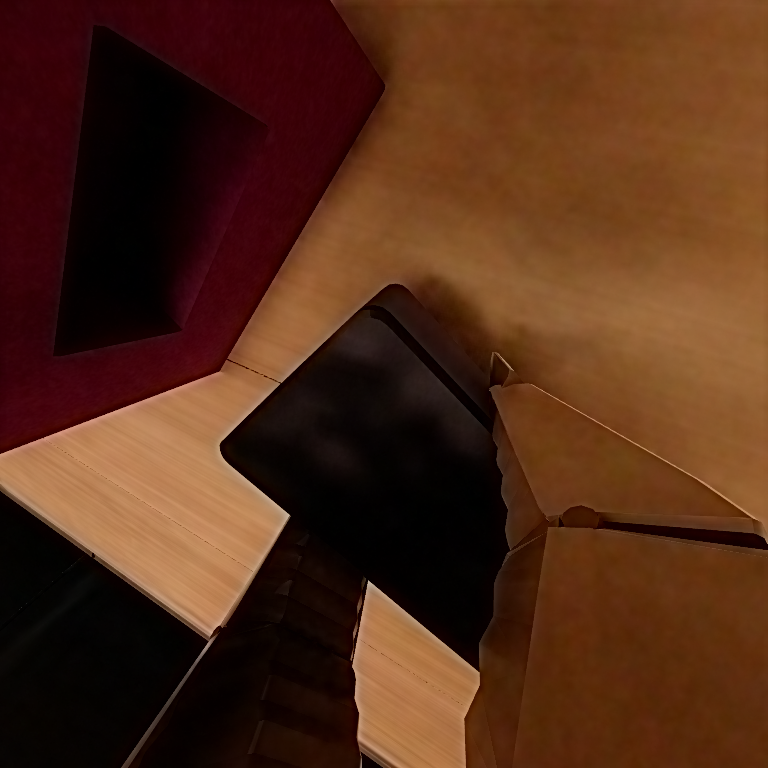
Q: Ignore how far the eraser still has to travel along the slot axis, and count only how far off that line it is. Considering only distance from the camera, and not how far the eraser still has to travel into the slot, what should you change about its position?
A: Move it closer to the camera
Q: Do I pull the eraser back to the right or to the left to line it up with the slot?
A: left
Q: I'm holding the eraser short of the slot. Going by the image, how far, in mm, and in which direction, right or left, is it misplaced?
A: 4.8 mm, right
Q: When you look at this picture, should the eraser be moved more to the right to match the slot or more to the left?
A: left
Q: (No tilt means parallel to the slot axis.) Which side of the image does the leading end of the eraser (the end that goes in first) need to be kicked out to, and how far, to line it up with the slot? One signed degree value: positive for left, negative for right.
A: -3°
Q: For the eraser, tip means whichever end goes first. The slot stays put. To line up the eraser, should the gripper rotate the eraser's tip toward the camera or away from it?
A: Rotate the tip 12° away from the camera.
